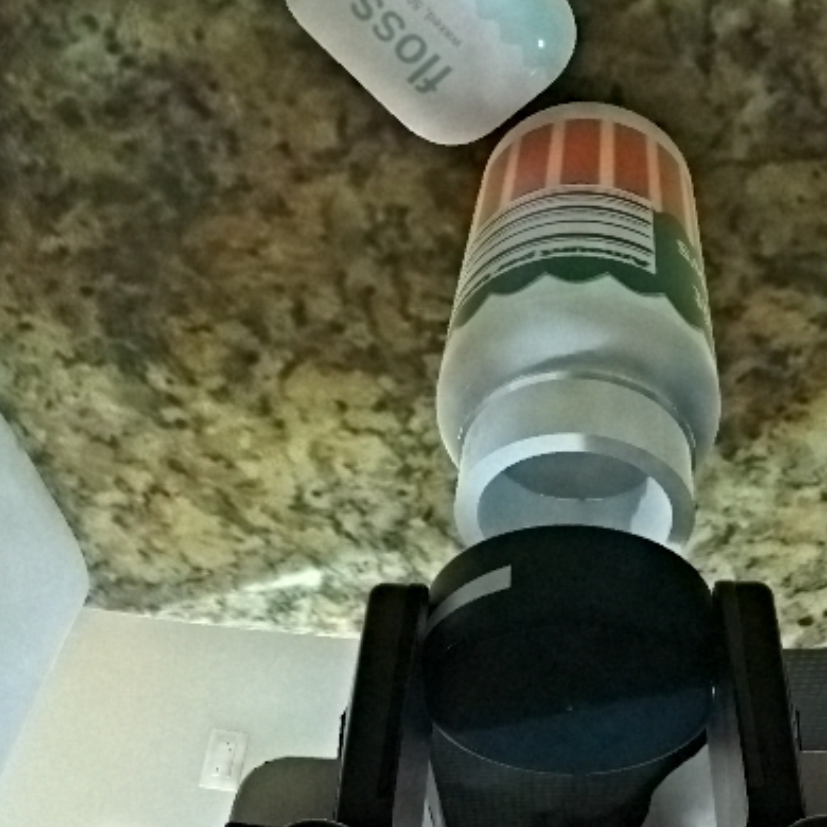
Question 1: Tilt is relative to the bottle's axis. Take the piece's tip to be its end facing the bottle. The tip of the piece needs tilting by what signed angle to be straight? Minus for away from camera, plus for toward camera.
+2°
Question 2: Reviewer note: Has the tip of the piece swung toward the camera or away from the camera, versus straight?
The tip has swung 2° away from the camera.
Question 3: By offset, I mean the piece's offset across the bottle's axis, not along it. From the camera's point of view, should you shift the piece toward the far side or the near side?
The far side
